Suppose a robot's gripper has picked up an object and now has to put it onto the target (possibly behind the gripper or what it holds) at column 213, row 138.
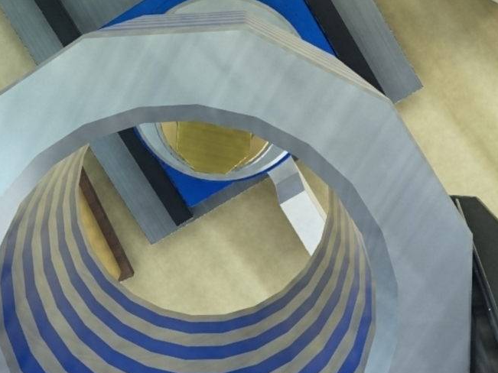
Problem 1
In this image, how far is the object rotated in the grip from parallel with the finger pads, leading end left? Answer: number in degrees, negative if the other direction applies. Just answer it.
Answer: -1
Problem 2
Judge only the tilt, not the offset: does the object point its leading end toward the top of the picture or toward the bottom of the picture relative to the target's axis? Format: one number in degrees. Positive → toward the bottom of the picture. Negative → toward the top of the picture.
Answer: -1
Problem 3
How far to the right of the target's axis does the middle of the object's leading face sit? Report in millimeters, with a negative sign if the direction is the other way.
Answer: -0.9
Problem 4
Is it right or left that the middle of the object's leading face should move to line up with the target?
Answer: right
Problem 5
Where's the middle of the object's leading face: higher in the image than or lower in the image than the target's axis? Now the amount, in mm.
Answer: 3.8 mm lower
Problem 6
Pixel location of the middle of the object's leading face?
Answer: (202, 194)
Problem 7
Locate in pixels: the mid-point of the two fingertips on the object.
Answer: (186, 218)
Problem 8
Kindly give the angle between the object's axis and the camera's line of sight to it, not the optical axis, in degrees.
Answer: 13
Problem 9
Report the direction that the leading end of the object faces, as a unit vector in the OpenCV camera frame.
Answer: [0.09, -0.23, 0.97]
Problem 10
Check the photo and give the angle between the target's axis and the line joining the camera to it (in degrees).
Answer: 9
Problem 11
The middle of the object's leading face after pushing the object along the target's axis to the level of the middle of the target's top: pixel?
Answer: (207, 162)
